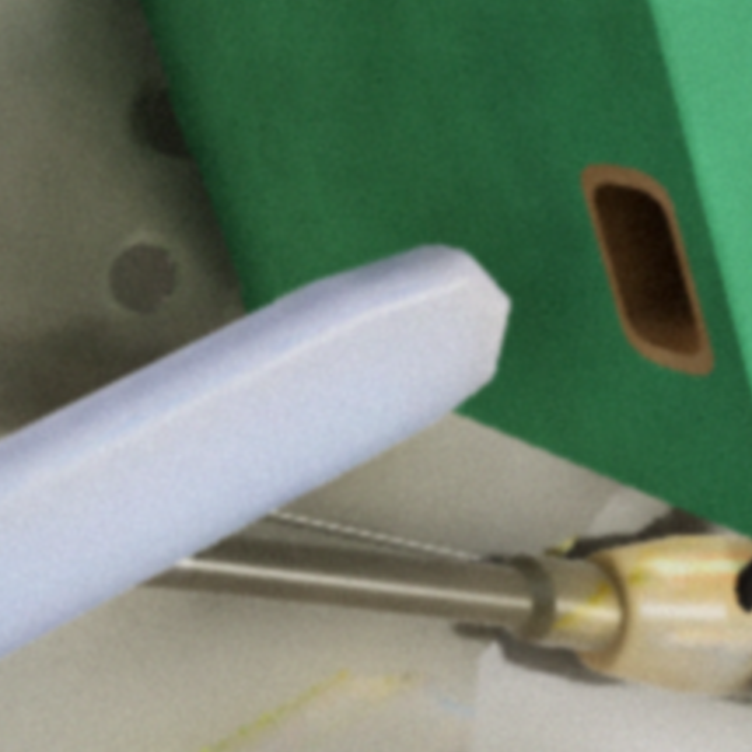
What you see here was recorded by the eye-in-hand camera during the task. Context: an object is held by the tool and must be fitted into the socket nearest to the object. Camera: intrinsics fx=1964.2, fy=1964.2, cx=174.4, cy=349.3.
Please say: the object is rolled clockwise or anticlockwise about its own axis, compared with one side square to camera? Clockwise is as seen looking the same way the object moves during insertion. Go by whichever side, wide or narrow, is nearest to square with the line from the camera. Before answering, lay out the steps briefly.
Across its leading end, its midline runs from (478, 250) to (501, 320)
Square to the camera, that would run from (471, 251) to (508, 320)
So it's rolled about 22° clockwise
Answer: Clockwise
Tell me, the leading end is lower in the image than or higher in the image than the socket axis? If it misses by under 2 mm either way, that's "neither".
Higher
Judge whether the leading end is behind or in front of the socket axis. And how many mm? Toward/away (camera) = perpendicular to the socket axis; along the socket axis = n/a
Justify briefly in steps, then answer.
Leading end at (489, 285), socket at (646, 269)
Gap along the axis ≈ 8.4 mm
Pushed straight in, it lands at (573, 242)
Its miss has a component of 51.4 px away from the viewer
Scale that way ≈ 6.22 px/mm
Offset = 51.4 / 6.22 = 8.3 mm
Answer: Behind, 8.3 mm
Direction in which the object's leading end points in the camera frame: [0.85, -0.44, 0.28]
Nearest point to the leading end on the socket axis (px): (559, 315)
